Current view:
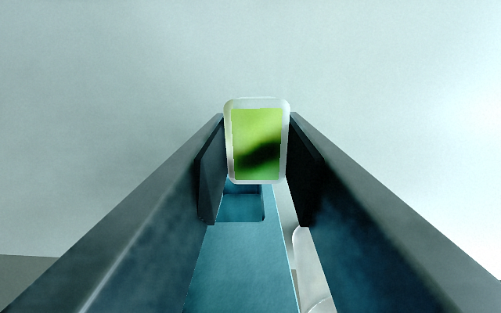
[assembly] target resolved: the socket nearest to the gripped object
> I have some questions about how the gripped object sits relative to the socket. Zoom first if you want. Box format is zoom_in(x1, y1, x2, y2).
zoom_in(140, 70, 350, 280)
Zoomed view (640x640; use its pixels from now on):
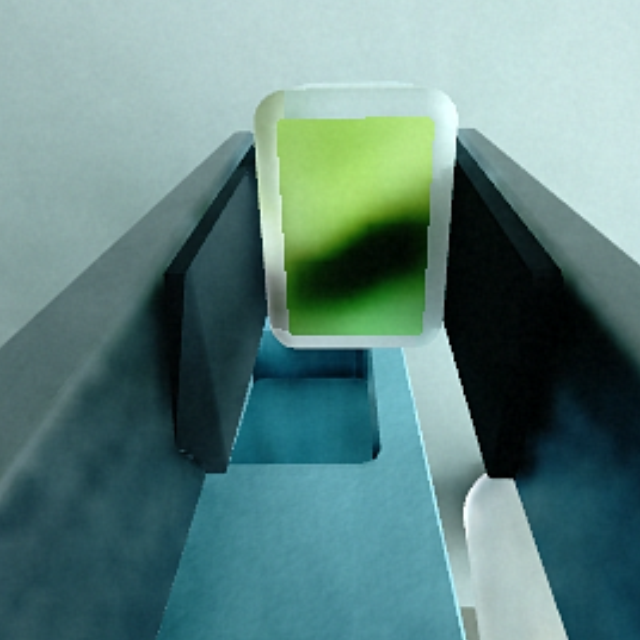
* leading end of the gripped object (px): x=354, y=285
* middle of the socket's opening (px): x=296, y=361
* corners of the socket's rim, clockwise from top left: x=247, y=303, x=366, y=302, x=382, y=463, x=176, y=464
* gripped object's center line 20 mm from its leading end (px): x=353, y=200
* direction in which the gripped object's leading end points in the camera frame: [0.02, 0.93, 0.37]
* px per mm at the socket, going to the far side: 2.3
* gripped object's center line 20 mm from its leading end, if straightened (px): x=353, y=200
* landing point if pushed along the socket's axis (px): x=355, y=349

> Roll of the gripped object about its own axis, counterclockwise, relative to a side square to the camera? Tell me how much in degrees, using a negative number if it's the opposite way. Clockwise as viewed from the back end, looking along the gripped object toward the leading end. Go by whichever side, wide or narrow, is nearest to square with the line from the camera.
0.4

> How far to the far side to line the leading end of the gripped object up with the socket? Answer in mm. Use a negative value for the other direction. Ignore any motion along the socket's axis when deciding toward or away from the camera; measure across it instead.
-4.7

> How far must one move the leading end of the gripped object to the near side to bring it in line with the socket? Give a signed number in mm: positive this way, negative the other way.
4.7
